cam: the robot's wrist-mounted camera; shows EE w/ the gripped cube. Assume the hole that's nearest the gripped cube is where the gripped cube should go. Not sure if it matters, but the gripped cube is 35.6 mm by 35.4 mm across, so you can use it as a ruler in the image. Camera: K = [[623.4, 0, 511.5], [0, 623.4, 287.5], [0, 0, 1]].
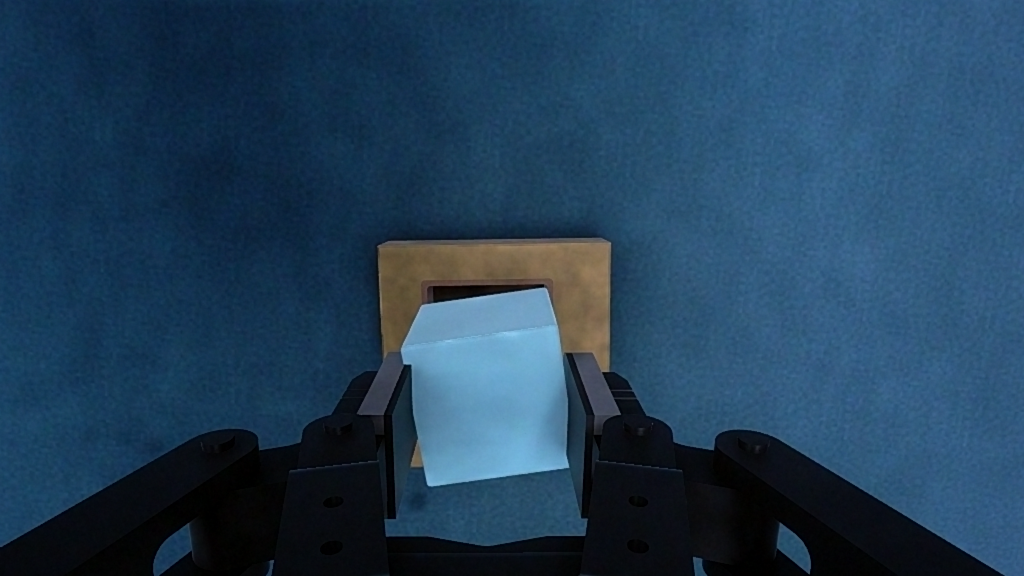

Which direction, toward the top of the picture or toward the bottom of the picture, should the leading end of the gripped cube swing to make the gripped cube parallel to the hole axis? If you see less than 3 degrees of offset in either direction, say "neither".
down
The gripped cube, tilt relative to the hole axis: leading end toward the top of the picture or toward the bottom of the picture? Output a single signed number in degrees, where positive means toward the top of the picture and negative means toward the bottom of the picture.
+5
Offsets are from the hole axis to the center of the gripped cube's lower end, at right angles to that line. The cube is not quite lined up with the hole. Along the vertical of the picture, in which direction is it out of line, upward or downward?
Upward
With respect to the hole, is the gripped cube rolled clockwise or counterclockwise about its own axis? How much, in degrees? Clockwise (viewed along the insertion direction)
counterclockwise, 7 degrees
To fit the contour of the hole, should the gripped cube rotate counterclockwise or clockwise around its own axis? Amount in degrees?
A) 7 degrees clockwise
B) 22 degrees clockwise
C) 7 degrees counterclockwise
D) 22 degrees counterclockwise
A
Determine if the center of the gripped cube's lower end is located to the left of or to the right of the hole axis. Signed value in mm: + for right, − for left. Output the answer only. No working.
+1.7
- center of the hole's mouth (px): [488, 343]
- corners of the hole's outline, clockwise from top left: [426, 286], [547, 284], [547, 398], [431, 401]
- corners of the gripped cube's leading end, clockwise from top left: [420, 304], [546, 286], [562, 402], [441, 419]
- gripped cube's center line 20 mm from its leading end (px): [491, 381]
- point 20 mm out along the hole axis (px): [486, 360]
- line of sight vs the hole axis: 14 degrees
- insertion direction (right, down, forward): [-0.02, -0.16, 0.99]
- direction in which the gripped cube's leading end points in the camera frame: [-0.02, -0.24, 0.97]
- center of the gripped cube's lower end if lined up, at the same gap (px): [486, 359]
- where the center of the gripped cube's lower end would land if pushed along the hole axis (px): [493, 338]
